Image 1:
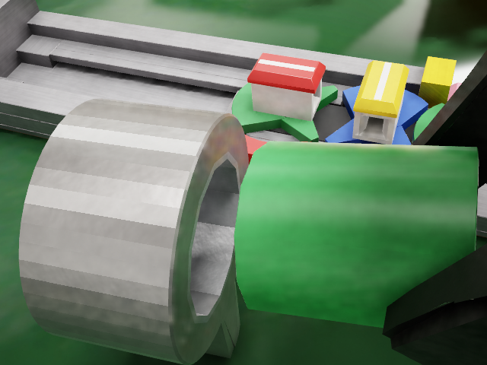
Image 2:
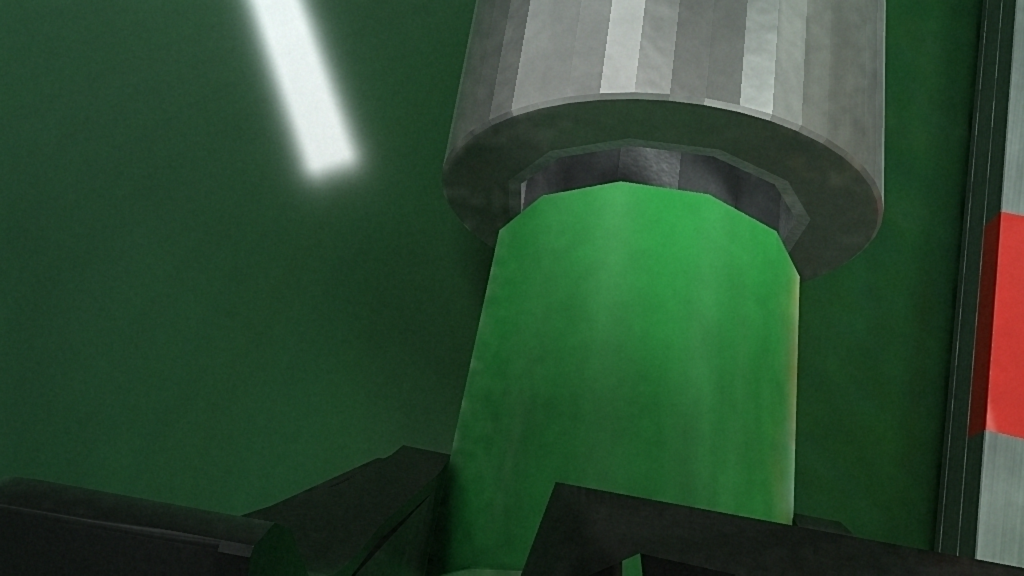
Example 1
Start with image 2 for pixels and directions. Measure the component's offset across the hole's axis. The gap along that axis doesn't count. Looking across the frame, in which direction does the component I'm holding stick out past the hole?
To the left.
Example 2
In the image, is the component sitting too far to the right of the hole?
No
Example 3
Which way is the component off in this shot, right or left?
It's off to the left.
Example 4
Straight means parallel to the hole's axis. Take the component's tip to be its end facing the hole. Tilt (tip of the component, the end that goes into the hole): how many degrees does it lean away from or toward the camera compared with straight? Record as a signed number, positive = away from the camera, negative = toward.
8.7°
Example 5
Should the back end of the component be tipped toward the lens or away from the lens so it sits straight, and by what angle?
Away from the lens, 8.7°
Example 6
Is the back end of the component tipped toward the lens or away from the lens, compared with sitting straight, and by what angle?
Toward the lens, 8.7°
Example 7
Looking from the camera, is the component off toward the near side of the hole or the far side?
Near side
